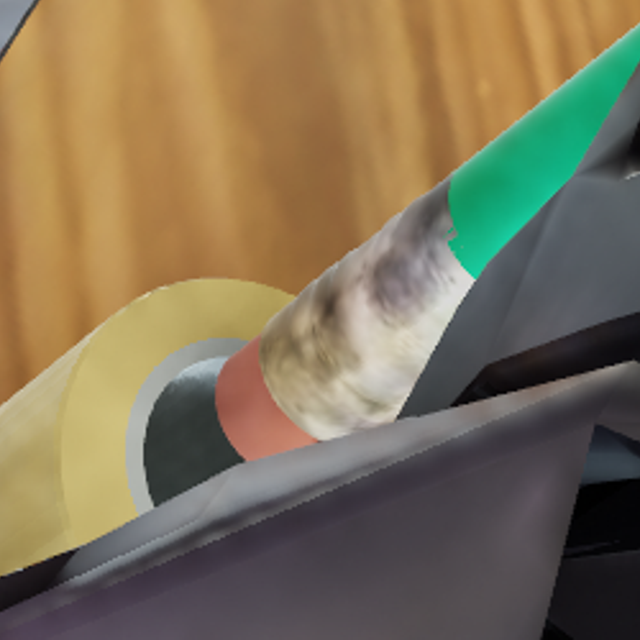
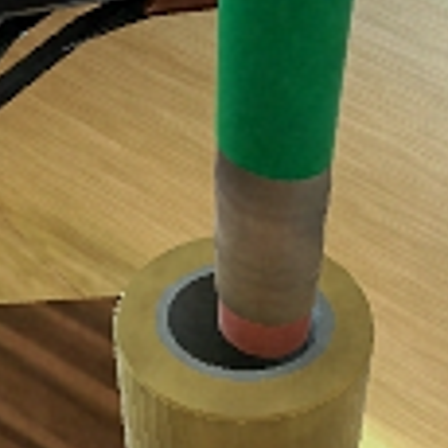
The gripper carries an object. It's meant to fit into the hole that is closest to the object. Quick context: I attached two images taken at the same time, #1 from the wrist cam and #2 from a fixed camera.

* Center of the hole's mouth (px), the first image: x=250, y=475
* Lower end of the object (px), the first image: x=265, y=419
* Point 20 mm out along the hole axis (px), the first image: x=411, y=366
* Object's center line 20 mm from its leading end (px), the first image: x=448, y=274
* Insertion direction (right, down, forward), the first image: [-0.53, 0.51, 0.68]
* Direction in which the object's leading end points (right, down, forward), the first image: [-0.60, 0.57, 0.56]
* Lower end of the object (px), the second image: x=263, y=328
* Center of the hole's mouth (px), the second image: x=244, y=317
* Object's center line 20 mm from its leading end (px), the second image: x=274, y=187
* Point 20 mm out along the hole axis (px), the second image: x=248, y=155
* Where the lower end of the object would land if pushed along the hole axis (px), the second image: x=263, y=337
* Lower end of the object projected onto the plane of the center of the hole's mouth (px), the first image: x=256, y=425

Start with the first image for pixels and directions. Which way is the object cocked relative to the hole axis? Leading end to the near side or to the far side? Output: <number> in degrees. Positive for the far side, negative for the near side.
-8

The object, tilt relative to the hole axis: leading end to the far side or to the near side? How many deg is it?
Near side, 8°

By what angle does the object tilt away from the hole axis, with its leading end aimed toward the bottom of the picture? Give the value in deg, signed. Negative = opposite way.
2

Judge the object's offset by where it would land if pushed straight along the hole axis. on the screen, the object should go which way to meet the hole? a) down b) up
a

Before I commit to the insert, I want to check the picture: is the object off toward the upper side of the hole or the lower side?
It's off toward the upper side in the picture.
